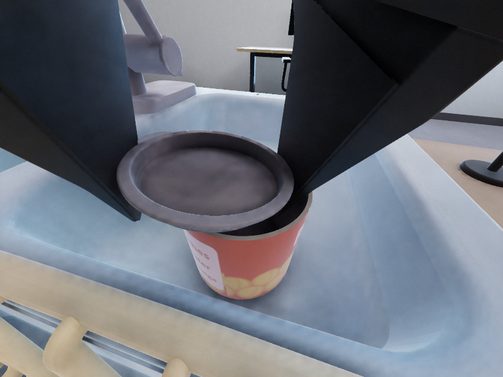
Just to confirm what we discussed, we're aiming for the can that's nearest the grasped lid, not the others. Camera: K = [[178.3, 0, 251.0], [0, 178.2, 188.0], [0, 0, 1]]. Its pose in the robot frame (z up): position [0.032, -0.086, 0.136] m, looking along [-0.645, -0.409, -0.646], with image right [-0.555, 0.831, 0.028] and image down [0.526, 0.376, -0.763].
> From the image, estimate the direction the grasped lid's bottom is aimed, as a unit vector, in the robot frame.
[0.11, -0.10, -0.99]

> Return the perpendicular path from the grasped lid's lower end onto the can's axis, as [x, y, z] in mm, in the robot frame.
[-9.2, 9.4, 0.0]

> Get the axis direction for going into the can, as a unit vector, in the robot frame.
[0.00, 0.00, -1.00]

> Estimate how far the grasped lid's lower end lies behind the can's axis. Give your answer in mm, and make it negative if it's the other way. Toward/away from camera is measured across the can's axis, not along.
-0.7

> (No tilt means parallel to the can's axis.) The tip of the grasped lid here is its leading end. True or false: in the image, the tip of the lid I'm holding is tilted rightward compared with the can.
False

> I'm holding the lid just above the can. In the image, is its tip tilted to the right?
No

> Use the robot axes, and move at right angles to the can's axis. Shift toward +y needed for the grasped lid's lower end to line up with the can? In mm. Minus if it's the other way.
9.4

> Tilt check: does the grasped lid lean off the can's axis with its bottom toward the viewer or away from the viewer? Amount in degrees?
1 degree toward

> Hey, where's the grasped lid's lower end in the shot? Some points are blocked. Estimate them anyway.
x=214, y=178

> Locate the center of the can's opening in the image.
x=243, y=183

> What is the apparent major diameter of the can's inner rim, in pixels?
130

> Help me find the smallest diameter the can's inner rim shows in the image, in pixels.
85

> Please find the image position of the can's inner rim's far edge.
x=238, y=152

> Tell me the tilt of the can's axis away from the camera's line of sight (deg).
51

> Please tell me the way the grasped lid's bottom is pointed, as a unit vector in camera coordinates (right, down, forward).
[-0.17, 0.77, 0.61]

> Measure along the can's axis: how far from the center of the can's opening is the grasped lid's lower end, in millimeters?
4.4 mm

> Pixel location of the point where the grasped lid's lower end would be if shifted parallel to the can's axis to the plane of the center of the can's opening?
x=215, y=186

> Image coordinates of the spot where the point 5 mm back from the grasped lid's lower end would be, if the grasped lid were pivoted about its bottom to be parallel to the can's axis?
x=212, y=169
